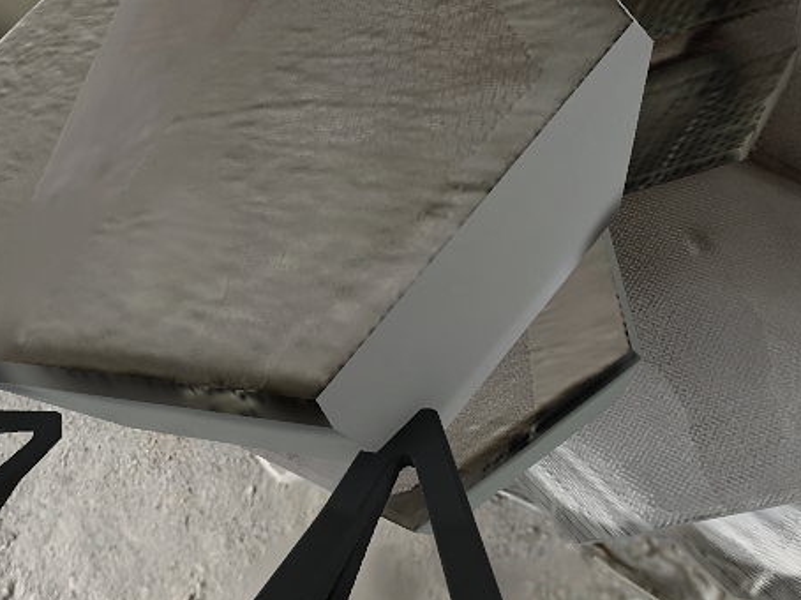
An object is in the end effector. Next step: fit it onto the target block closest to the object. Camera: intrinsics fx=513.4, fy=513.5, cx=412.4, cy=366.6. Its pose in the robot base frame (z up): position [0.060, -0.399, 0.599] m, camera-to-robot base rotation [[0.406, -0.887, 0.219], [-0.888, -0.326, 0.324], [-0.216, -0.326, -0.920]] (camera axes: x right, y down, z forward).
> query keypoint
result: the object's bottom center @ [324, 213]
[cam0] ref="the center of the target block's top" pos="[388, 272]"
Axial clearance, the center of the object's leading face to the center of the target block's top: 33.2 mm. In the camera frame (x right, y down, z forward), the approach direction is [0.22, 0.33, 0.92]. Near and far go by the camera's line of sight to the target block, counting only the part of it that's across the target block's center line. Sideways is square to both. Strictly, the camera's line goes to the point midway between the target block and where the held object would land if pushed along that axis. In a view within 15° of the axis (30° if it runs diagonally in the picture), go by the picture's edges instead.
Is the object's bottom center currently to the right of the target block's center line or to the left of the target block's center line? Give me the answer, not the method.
left
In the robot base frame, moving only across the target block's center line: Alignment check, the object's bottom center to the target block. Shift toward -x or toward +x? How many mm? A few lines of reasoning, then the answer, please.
Move to the right ≈ 11.6 mm, along [0.79, -0.62, 0.00]
Move away from the viewer ≈ -18.9 mm, along [0.62, 0.79, 0.00]
x: 11.6 × 0.79 + -18.9 × 0.62 = -2.6 mm
So: 2.6 mm -x
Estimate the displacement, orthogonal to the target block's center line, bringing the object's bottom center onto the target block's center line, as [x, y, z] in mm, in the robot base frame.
[-2.5, -22.0, 0.0]
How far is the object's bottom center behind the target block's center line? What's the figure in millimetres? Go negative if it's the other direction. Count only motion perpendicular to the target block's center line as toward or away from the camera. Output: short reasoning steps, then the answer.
Bottom at [324, 213], target block at [388, 272]
Gap along the axis ≈ 33.2 mm
Pushed straight on, it lands at [350, 255]
Its miss has a component of 33.8 px away from the viewer
Scale that way ≈ 1.8 px/mm
Offset = 33.8 / 1.8 = 18.8 mm
So: 18.8
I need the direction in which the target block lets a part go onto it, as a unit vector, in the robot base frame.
[0.00, 0.00, -1.00]
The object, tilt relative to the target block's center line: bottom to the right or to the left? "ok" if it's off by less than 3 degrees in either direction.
ok
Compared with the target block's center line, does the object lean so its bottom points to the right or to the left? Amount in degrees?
1 degree right
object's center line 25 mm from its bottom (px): [296, 173]
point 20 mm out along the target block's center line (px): [376, 249]
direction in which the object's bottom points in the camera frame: [0.24, 0.33, 0.91]
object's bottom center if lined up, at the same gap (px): [367, 231]
